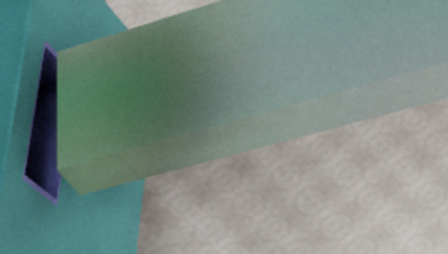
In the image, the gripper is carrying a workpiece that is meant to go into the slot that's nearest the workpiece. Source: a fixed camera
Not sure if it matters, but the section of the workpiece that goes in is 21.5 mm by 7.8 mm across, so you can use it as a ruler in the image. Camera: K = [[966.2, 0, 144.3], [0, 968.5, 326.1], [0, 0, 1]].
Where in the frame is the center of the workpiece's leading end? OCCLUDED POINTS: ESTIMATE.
(67, 123)
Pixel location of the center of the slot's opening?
(50, 122)
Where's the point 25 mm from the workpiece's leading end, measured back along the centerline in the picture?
(222, 78)
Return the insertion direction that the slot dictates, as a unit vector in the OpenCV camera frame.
[-0.88, 0.07, 0.48]
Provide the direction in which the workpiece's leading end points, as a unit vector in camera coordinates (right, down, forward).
[-0.93, 0.19, 0.32]
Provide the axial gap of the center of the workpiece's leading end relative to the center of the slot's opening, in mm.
2.5
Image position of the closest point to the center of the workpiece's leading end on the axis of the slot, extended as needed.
(64, 120)
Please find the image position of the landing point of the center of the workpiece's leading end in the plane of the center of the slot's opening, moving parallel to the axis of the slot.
(53, 126)
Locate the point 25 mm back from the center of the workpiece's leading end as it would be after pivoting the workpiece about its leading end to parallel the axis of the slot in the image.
(215, 93)
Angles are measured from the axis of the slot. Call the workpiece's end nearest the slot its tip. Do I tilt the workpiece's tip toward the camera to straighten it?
No.
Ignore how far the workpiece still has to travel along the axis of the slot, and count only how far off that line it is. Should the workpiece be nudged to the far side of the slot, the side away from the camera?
No
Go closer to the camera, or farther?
Closer.
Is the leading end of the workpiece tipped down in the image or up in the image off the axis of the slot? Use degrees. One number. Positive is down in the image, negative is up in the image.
4
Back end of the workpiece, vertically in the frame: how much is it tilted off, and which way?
4°, up
